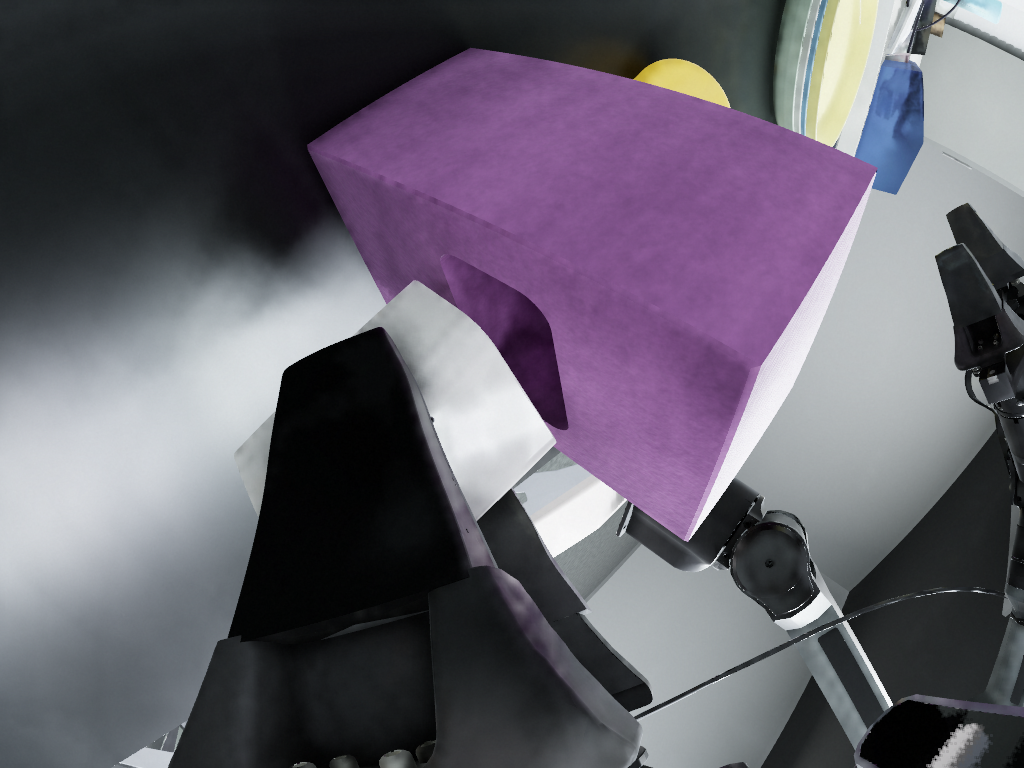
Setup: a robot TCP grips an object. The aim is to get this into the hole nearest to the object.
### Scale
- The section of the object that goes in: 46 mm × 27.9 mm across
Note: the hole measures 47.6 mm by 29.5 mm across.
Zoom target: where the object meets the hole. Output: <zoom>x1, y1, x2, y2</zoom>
<zoom>320, 170, 670, 520</zoom>
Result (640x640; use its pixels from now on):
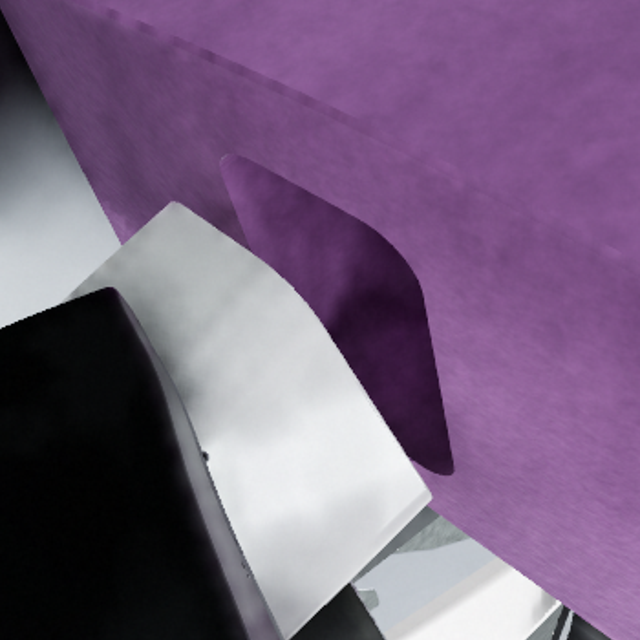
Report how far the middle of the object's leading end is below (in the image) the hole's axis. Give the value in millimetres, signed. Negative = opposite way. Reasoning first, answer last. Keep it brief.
Leading end at x=309, y=358, hole at x=345, y=331
Gap along the axis ≈ 5.3 mm
Pushed straight in, it lands at x=340, y=328
Its miss has a component of 4.8 px toward the top of the picture
Scale that way ≈ 8.56 px/mm
Offset = 4.8 / 8.56 = 0.6 mm
=> -0.6
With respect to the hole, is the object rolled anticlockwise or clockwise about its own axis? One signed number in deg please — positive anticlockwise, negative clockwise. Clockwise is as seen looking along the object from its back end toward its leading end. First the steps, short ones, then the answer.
Across its leading end, its midline runs from x=246, y=308 to x=384, y=417
Matched to the hole, that would run from x=238, y=298 to x=390, y=427
So it's rolled about 9° anticlockwise
=> 9
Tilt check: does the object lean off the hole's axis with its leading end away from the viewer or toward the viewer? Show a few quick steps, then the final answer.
Leading end at x=309, y=358
10 mm back along its center line: x=247, y=418
If it were straight, that would be at x=248, y=418
The difference has a component of 2.8 px away from the viewer
At about 1.86 px/mm, that's 2.8 / 1.86 = 1.5 mm
Its back end leans asin(1.5 / 10) = 9° that way, so its leading end points toward the viewer
=> Toward
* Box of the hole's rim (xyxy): [223, 155, 454, 475]
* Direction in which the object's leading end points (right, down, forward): [0.71, -0.69, 0.16]
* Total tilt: 9°
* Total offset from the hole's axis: 0.8 mm
